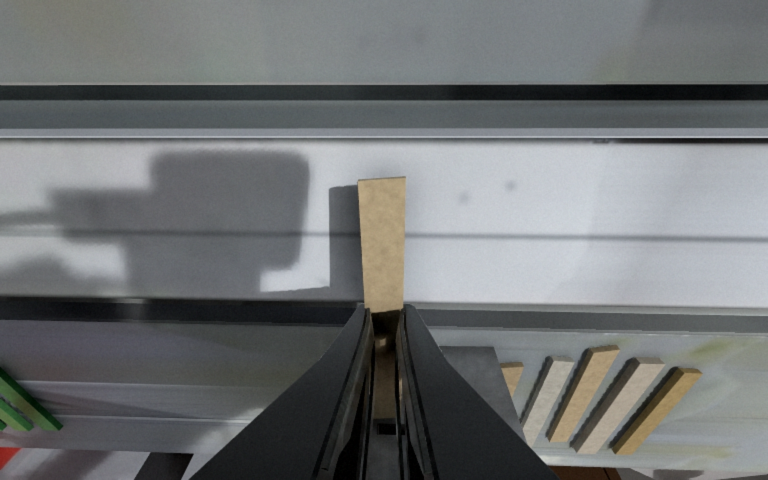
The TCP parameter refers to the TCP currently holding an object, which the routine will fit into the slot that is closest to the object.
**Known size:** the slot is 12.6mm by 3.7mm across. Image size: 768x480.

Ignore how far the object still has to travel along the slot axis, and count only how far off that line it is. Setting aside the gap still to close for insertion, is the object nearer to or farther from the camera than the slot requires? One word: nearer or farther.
farther
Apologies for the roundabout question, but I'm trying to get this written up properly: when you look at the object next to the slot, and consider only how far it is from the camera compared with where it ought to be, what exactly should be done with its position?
Move it closer to the camera
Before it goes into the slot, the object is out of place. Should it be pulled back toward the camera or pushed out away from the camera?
Pulled back
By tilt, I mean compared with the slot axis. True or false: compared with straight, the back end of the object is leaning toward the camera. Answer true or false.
false
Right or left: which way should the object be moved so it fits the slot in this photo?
right
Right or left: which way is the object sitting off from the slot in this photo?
left
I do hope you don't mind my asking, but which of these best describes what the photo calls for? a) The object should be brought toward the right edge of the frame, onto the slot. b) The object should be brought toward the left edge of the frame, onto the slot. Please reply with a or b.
a
